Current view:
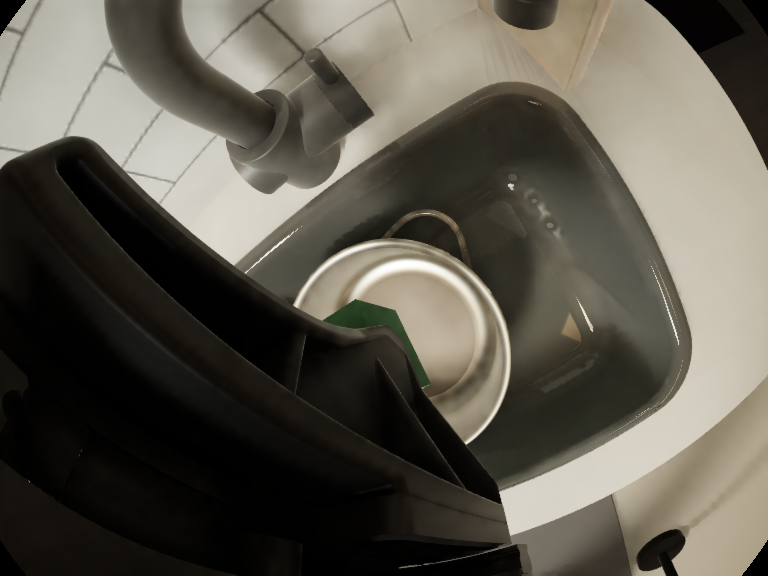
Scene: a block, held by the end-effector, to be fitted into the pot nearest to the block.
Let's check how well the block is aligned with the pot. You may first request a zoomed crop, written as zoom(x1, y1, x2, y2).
zoom(290, 110, 650, 470)
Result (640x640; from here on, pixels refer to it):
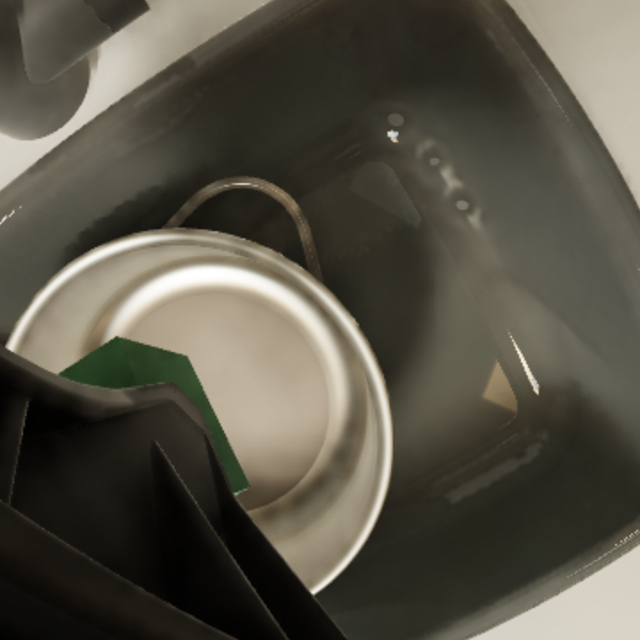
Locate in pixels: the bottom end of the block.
(177, 442)
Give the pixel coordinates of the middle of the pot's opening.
(173, 447)
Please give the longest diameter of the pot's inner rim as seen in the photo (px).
396
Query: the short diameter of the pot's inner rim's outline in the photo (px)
367
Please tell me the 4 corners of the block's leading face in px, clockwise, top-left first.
(111, 400), (187, 355), (251, 487), (166, 527)
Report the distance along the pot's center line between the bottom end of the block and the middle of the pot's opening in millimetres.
9.0 mm
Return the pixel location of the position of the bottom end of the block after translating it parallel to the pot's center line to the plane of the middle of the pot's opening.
(186, 433)
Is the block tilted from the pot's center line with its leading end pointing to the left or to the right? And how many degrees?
8° right
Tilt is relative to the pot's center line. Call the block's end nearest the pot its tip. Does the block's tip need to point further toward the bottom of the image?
No
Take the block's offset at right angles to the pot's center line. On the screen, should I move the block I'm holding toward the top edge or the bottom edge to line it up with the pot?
bottom
